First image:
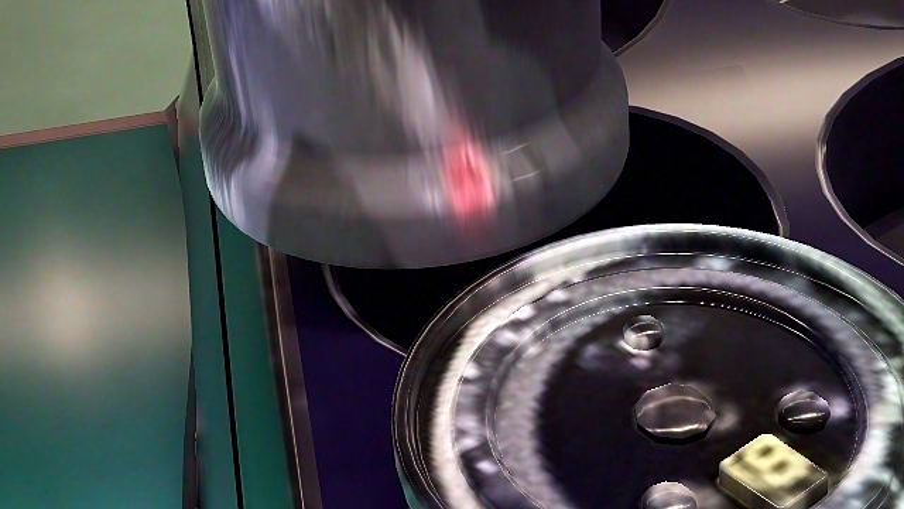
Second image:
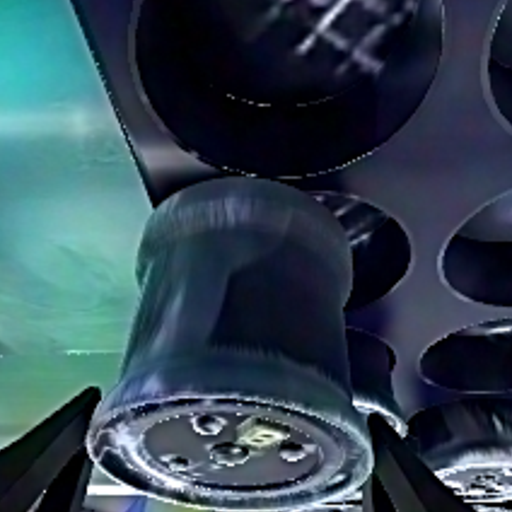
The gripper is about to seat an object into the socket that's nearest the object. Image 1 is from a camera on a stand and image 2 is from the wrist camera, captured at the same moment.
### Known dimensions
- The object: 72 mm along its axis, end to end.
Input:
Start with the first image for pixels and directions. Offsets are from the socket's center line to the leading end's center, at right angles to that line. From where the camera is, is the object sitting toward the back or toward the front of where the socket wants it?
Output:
back
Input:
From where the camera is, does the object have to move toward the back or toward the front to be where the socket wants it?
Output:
front
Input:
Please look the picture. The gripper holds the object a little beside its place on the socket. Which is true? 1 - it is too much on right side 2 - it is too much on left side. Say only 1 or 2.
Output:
2
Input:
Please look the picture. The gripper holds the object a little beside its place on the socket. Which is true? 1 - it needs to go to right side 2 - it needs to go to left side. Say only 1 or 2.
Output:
1
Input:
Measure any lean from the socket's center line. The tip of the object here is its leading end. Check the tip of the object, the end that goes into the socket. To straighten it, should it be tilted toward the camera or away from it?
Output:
Away from it
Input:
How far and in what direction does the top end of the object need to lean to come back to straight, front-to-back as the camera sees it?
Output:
5° toward the camera
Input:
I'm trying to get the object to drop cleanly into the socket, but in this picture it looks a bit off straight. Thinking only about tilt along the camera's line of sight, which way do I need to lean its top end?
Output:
Toward the camera
